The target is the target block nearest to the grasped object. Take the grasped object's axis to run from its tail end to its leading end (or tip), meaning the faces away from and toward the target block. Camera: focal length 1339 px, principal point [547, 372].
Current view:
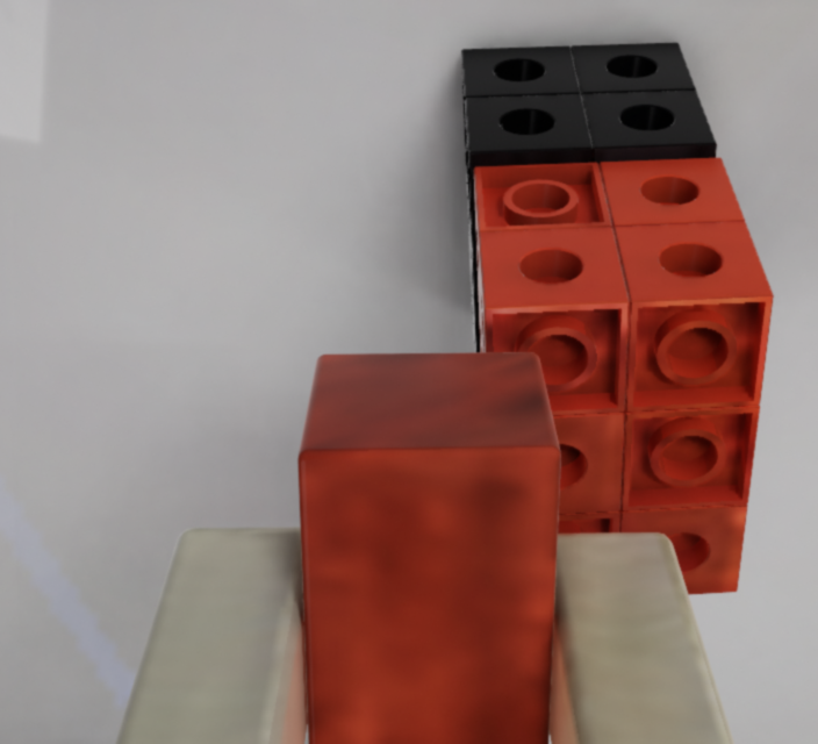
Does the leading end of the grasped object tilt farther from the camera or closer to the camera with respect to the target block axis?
farther

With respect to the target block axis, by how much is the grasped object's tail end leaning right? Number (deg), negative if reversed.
+2

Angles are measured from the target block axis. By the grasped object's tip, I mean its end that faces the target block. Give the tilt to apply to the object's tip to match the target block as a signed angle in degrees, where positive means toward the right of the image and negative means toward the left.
+2°

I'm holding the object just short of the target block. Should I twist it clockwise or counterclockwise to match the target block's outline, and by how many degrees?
Counterclockwise, 3 degrees.

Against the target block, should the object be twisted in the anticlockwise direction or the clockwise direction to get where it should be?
anticlockwise

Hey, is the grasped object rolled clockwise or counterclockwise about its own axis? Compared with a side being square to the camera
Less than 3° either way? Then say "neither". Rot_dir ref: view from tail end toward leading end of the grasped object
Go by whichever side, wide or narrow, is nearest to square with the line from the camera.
neither
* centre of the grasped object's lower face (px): [428, 558]
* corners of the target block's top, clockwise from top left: [481, 306], [777, 293], [739, 594], [492, 609]
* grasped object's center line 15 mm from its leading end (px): [429, 619]
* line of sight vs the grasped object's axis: 30°
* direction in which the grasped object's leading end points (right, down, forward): [-0.09, -0.38, 0.92]
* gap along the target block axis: 15.2 mm
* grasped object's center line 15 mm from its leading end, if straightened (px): [429, 643]
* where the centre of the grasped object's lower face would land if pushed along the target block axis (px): [427, 482]
